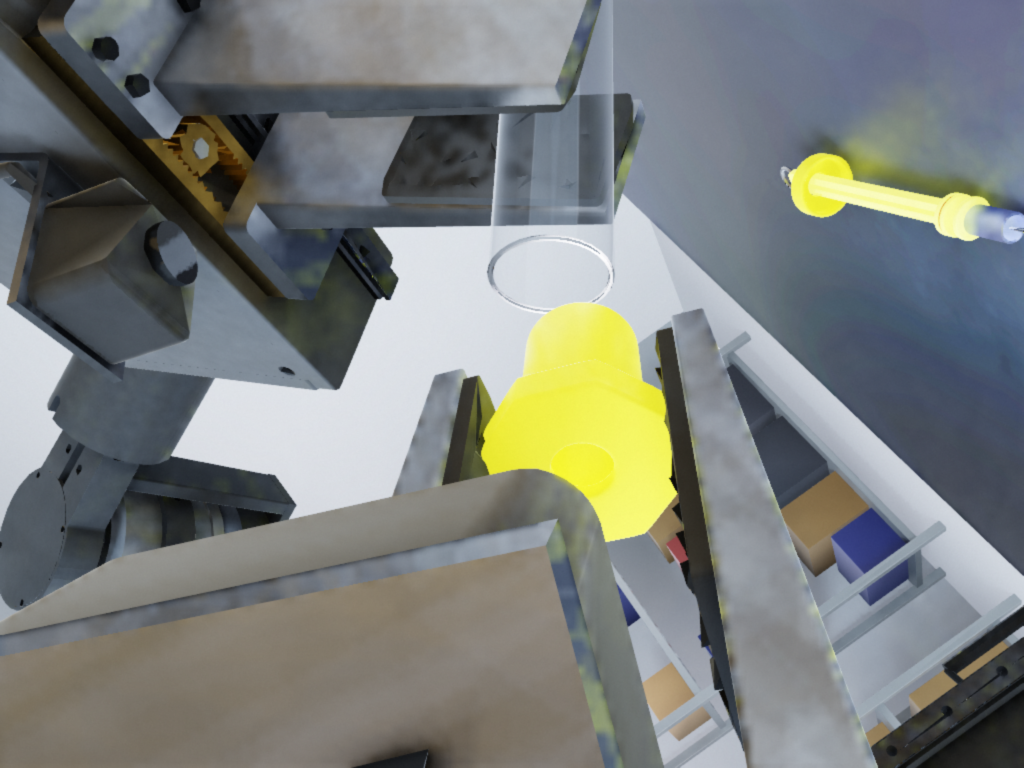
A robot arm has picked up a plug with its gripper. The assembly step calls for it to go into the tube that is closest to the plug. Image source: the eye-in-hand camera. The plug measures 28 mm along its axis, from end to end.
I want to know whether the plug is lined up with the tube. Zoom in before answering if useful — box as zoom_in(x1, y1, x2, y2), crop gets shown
zoom_in(370, 150, 850, 630)
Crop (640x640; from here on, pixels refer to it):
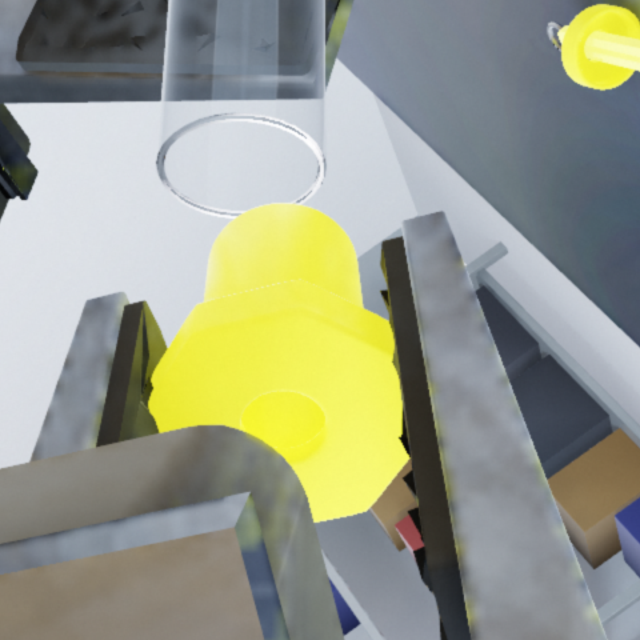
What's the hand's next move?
Swing the plug's rear end 28 deg away from the camera, pivoting on its leading end. Move the plug 4.8 mm left and 1.8 mm towards the camera. Then slide it straight in.
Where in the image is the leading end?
(282, 267)
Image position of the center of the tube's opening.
(240, 171)
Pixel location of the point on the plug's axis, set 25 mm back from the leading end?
(283, 405)
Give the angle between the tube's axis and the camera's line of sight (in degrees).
53 deg
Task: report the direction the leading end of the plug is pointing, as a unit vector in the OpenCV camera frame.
[0.06, -0.53, 0.85]
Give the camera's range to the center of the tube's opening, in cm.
14.2 cm
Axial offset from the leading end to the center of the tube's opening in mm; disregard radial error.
11.4 mm
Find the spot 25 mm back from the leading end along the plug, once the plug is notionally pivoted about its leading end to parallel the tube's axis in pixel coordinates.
(279, 484)
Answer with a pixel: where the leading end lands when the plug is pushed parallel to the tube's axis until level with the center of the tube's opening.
(283, 181)
